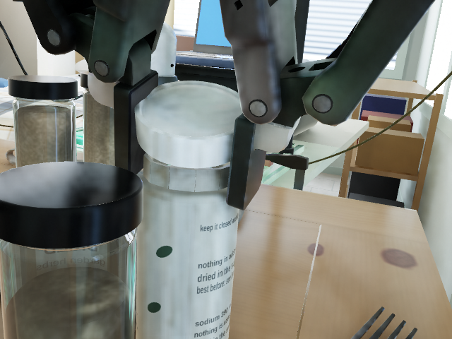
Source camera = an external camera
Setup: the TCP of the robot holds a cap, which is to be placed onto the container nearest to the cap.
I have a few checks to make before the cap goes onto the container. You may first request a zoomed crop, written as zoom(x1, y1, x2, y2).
zoom(130, 40, 330, 240)
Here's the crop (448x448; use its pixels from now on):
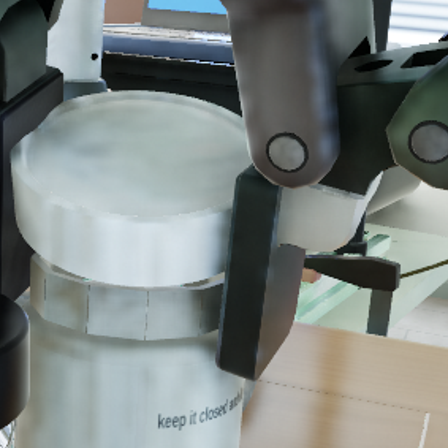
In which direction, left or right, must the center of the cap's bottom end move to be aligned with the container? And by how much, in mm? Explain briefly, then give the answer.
Bottom at (142, 211), container at (138, 260)
Gap along the axis ≈ 9.7 mm
Pushed straight on, it lands at (139, 267)
Its miss has a component of 1.8 px right
Scale that way ≈ 5.87 px/mm
Offset = 1.8 / 5.87 = 0.3 mm
So: 0.3 mm left
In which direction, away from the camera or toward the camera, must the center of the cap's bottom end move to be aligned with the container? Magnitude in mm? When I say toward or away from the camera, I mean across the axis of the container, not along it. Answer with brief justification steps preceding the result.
Bottom at (142, 211), container at (138, 260)
Gap along the axis ≈ 9.7 mm
Pushed straight on, it lands at (139, 267)
Its miss has a component of 6.8 px toward the camera
Scale that way ≈ 1.54 px/mm
Offset = 6.8 / 1.54 = 4.4 mm
So: 4.4 mm away
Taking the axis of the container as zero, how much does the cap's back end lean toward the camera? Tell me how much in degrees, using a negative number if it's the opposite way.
21
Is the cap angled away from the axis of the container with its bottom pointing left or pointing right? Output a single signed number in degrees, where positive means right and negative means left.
2
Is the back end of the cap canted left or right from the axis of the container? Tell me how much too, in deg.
2 degrees left
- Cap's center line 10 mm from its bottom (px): (144, 159)
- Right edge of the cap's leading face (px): (268, 216)
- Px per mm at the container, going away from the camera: 1.5
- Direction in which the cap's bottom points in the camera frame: [-0.07, 0.79, 0.61]
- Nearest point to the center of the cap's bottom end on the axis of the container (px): (141, 205)
